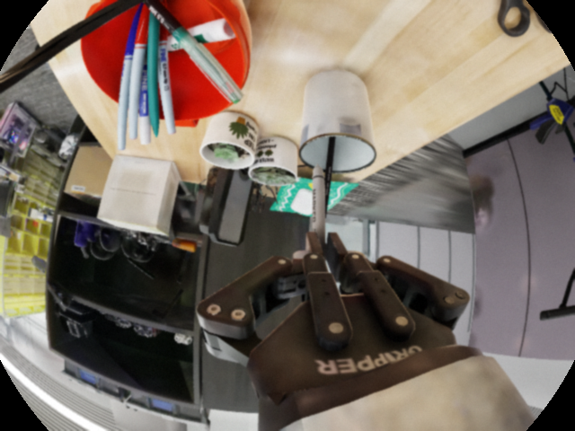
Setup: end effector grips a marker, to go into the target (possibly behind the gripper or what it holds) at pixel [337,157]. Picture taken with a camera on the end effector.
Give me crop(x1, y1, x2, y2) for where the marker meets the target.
crop(170, 40, 390, 260)
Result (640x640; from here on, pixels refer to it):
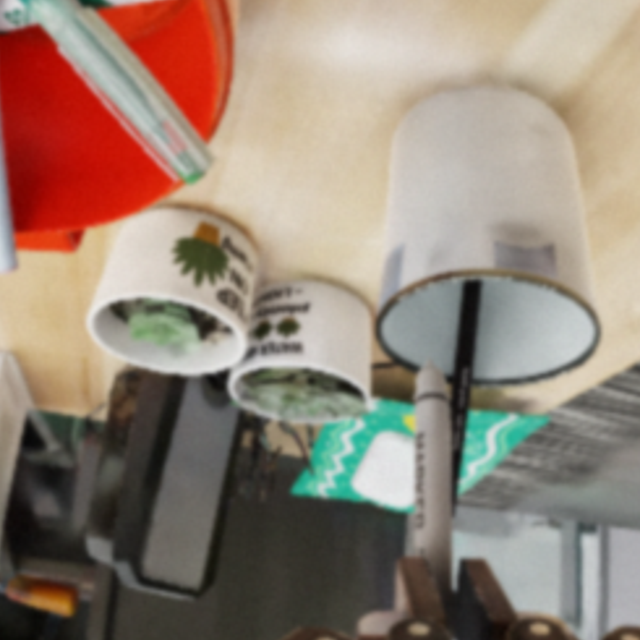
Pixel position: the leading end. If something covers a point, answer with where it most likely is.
[429, 357]
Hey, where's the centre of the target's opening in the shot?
[488, 340]
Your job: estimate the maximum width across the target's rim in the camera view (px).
212
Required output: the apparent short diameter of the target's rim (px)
107
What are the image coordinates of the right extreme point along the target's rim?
[594, 345]
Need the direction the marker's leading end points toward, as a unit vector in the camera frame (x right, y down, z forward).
[0.03, -0.92, 0.39]
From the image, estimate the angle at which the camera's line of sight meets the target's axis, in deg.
60
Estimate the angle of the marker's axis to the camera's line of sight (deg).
53
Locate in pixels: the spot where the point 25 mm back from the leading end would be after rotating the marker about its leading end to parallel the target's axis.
[426, 431]
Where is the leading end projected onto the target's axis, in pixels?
[488, 365]
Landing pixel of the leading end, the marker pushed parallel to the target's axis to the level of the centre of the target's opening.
[430, 332]
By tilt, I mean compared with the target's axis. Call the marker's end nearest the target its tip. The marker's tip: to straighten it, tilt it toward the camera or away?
Toward, by 9°.
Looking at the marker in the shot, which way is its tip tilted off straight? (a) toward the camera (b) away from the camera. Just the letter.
b
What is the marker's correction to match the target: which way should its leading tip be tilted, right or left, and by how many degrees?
Right, 4 degrees
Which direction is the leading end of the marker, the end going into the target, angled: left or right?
left
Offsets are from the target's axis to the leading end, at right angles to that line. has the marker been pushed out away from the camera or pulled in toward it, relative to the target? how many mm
pulled in toward the camera, 4 mm
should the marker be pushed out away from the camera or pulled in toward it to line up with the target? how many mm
pushed out away from the camera, 4 mm
